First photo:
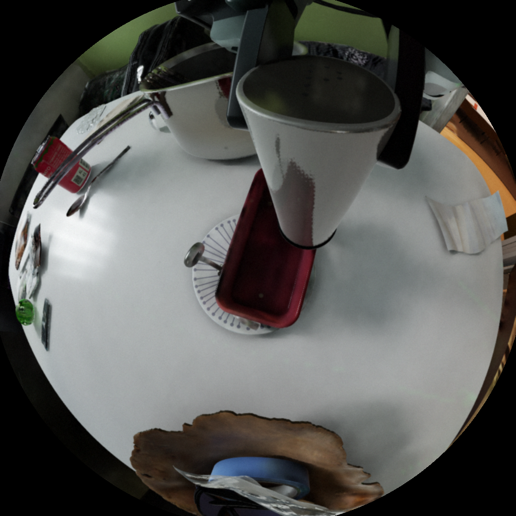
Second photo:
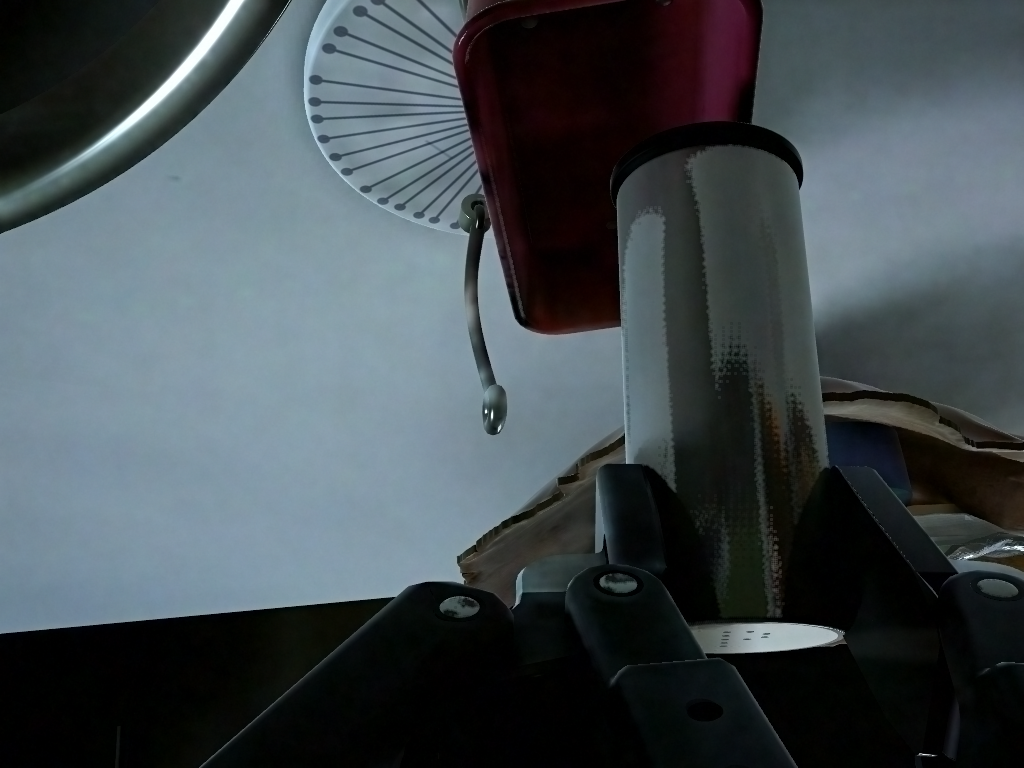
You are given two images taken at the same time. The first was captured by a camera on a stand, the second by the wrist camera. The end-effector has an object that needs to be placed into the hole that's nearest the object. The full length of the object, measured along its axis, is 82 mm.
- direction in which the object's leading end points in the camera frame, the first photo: [0.20, 0.14, 0.97]
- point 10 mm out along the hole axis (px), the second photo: [623, 237]
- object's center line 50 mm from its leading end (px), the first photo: [314, 168]
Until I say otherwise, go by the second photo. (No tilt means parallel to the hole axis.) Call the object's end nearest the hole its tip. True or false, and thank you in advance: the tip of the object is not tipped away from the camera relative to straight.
True
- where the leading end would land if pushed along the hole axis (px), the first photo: [305, 225]
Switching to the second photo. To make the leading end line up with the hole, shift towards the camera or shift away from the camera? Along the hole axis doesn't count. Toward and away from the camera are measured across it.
away
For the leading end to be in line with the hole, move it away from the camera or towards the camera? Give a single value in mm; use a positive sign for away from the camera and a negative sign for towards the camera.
9.8
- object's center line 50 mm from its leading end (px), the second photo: [723, 439]
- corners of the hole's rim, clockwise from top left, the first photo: [261, 166], [325, 180], [291, 327], [215, 304]
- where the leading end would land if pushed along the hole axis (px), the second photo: [698, 146]
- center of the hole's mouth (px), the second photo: [617, 195]
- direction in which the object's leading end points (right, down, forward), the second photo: [0.01, -0.93, 0.37]
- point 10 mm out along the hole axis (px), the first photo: [276, 229]
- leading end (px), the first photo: [307, 220]
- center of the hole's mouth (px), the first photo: [276, 235]
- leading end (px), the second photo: [704, 176]
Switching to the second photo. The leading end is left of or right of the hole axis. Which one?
right
